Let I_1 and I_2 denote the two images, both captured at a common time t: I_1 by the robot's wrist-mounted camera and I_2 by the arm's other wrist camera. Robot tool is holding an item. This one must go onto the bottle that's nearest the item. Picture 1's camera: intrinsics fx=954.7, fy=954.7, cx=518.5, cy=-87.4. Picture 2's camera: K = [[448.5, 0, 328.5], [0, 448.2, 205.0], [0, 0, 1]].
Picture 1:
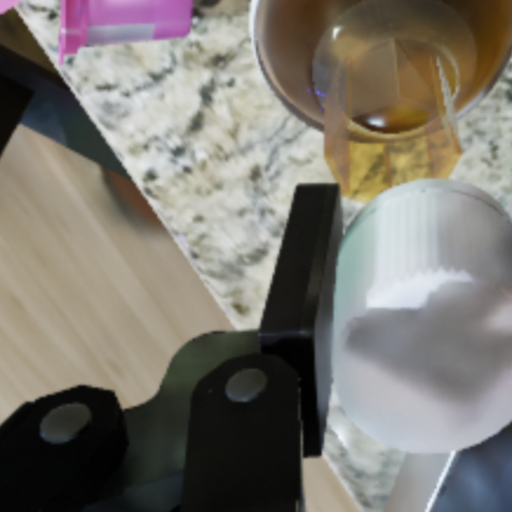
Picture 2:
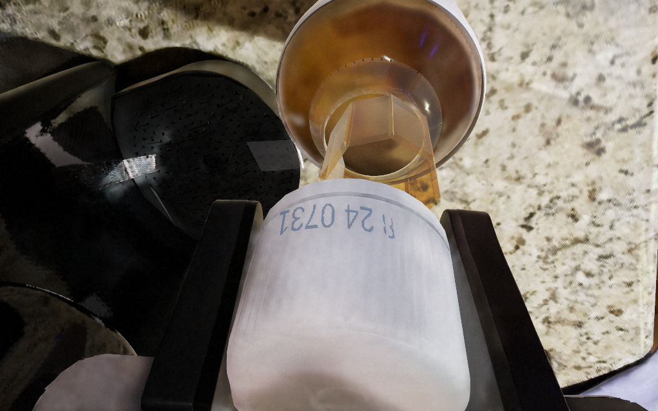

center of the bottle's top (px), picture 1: (394, 155)
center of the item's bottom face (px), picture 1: (430, 261)
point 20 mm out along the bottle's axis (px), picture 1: (400, 226)
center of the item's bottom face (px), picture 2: (351, 254)
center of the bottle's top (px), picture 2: (379, 187)
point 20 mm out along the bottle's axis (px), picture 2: (378, 245)
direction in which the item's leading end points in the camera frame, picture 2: [0.10, -0.63, 0.77]
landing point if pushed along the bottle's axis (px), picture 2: (360, 175)
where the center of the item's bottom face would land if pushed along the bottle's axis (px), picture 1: (417, 164)
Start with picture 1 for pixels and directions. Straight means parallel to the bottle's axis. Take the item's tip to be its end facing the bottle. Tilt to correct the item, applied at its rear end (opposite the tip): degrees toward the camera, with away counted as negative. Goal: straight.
-7°
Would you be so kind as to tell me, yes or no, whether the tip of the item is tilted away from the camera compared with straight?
Yes
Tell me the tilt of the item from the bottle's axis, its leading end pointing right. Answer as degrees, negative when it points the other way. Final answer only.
1
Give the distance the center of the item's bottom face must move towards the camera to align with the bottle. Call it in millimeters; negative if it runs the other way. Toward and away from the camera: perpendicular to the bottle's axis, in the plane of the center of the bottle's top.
2.8
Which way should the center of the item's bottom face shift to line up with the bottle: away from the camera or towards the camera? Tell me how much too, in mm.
towards, 2.8 mm
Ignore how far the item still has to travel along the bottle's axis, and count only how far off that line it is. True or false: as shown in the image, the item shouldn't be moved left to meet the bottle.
False
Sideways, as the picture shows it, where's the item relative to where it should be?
Too far right
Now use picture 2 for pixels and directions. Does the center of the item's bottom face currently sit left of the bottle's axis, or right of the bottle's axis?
left
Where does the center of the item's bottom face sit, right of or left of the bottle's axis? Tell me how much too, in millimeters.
left, 4.3 mm
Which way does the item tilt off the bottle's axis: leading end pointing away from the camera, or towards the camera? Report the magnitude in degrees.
towards, 7 degrees
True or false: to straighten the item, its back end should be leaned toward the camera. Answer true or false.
true
